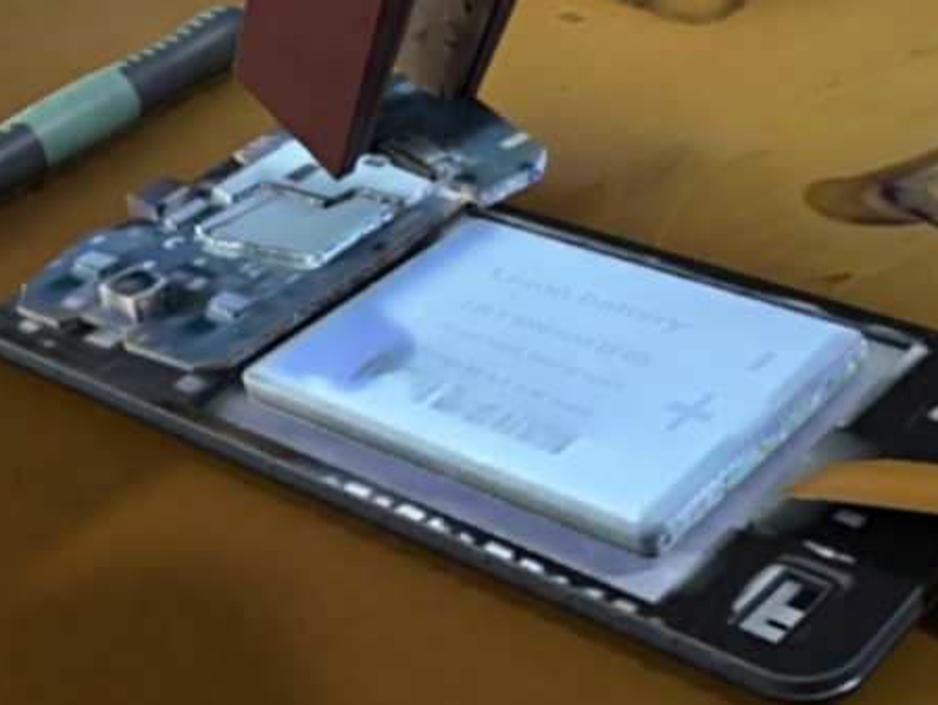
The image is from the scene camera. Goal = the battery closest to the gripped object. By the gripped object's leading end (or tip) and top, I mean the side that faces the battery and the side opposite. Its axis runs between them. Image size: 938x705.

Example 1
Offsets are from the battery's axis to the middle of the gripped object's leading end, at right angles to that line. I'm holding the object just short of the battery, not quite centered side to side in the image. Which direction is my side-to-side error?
Leftward.
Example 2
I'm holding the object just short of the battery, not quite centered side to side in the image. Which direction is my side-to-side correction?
Rightward.
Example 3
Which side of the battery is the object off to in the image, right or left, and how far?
Left, 14.8 mm
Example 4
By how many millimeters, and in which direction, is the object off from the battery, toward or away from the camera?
17.3 mm away from the camera
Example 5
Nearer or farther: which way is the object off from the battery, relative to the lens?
Farther
